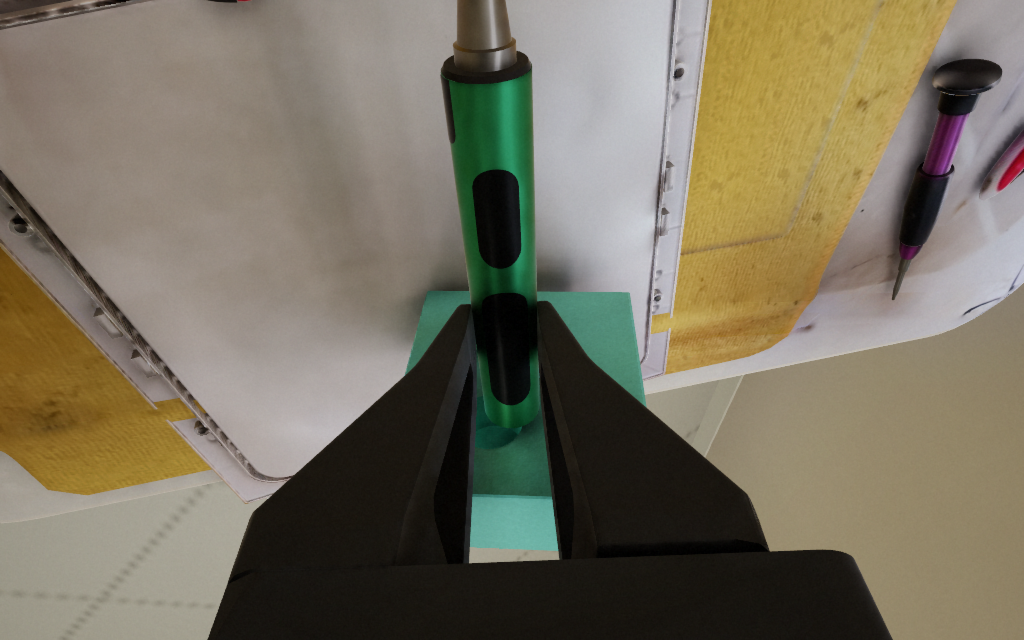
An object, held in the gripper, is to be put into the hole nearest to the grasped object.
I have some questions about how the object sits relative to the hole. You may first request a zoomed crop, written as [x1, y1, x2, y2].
[390, 210, 630, 450]
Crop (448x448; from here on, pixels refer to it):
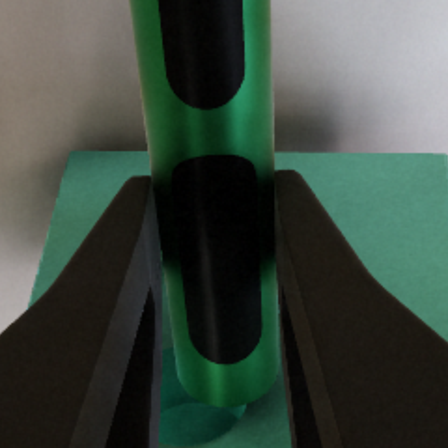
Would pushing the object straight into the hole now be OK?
No. Shift the object 6.8 mm left and 2.2 mm toward the camera. Then guide it straight in.
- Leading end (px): (228, 368)
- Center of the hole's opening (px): (186, 393)
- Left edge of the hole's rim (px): (124, 399)
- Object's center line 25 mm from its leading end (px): (219, 257)
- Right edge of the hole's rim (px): (248, 387)
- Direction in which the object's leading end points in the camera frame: [0.05, 0.73, 0.68]
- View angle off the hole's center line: 36.7°
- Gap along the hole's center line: 2.4 mm
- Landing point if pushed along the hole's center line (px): (228, 377)
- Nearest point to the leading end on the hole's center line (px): (185, 384)
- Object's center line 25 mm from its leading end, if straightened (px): (220, 257)
